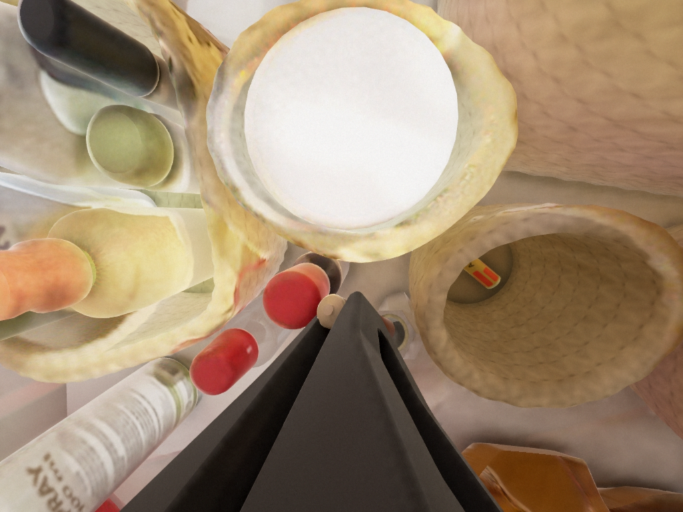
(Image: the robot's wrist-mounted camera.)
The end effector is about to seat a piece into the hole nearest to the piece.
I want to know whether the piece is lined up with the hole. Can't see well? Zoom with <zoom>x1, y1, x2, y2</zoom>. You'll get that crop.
<zoom>330, 270, 430, 370</zoom>
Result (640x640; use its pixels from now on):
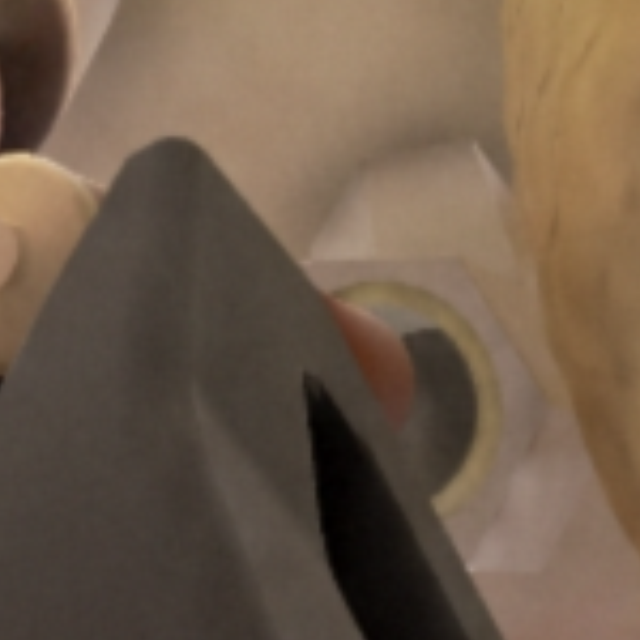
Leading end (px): x=345, y=386
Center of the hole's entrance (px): x=379, y=405
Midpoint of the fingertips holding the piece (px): x=130, y=267
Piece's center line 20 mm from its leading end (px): x=217, y=339
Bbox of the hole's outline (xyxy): [287, 304, 478, 512]
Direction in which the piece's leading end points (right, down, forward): [0.50, 0.37, 0.78]
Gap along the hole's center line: 11.7 mm
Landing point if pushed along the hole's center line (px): x=403, y=402
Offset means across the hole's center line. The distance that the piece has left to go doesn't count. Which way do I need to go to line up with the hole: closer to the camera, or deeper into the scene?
Deeper into the scene.
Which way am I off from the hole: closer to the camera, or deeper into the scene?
Closer to the camera.
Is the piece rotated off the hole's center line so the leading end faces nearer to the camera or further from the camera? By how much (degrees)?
1° nearer
